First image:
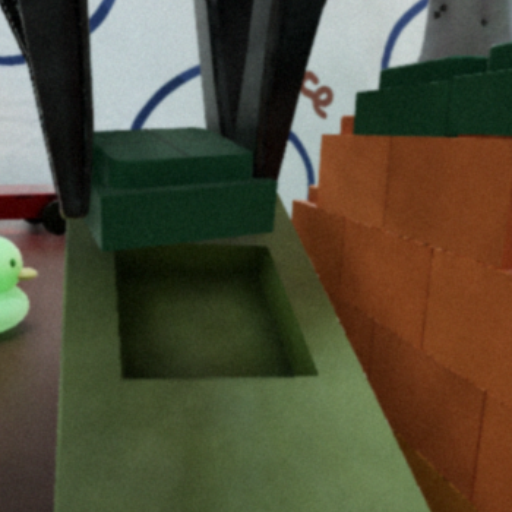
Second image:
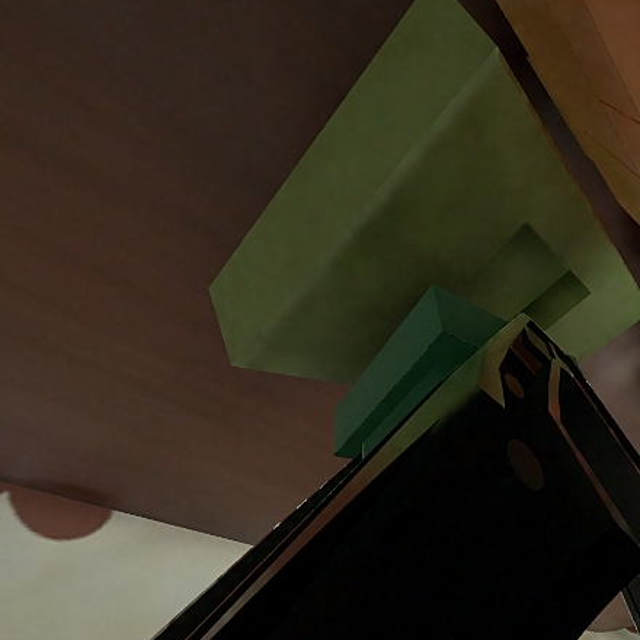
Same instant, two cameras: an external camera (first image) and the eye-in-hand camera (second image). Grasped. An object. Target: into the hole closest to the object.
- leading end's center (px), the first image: (163, 212)
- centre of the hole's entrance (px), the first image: (206, 302)
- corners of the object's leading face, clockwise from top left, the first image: (69, 195), (205, 184), (274, 232), (101, 252)
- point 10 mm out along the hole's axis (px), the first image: (216, 264)
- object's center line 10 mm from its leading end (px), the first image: (164, 162)
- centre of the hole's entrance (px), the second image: (498, 321)
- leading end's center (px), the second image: (457, 383)
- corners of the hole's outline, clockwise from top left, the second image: (384, 356), (525, 221), (591, 293), (482, 381)
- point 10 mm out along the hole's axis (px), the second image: (521, 359)
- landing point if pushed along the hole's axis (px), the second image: (431, 333)
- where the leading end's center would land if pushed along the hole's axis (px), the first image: (155, 256)

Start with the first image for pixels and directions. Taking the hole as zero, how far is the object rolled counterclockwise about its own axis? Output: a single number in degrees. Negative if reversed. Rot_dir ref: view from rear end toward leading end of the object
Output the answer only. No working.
10.7

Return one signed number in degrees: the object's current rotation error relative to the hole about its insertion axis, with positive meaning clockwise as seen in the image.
-10.7

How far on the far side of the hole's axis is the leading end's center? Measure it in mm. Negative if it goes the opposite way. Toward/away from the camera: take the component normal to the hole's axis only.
9.5

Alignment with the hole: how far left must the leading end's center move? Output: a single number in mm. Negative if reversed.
-12.0

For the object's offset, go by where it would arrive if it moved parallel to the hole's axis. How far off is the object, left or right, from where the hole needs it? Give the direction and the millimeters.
12.0 mm left

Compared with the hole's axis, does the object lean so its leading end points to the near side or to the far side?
near side

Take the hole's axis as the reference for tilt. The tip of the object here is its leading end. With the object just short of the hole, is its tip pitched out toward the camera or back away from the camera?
Out toward the camera

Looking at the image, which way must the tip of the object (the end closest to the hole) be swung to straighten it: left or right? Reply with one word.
left

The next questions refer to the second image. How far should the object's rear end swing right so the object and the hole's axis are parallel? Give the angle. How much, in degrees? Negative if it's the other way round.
11.0

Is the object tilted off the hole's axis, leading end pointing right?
yes
